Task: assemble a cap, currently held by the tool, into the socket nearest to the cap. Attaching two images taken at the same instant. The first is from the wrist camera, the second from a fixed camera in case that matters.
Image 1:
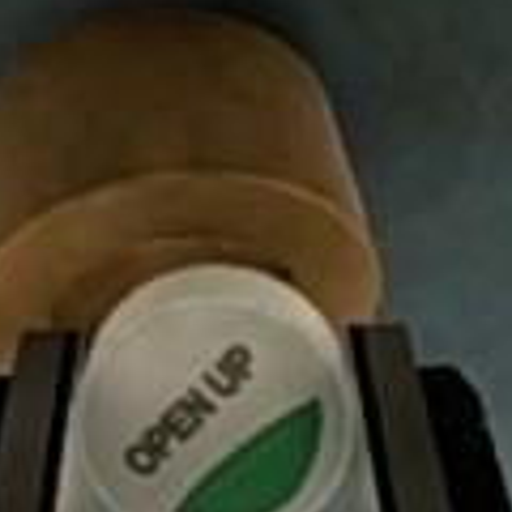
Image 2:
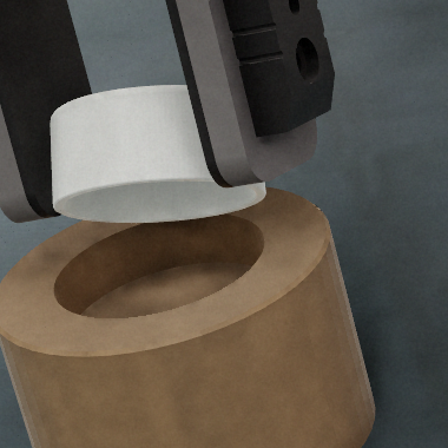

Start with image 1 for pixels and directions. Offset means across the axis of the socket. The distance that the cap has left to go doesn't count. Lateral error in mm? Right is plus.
3 mm

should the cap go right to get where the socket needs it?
no

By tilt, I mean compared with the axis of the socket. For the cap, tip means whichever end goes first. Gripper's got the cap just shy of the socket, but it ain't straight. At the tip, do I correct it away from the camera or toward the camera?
Toward

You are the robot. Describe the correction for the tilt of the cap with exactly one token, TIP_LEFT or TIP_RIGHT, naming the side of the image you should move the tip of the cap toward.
TIP_LEFT

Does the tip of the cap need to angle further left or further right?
Further left
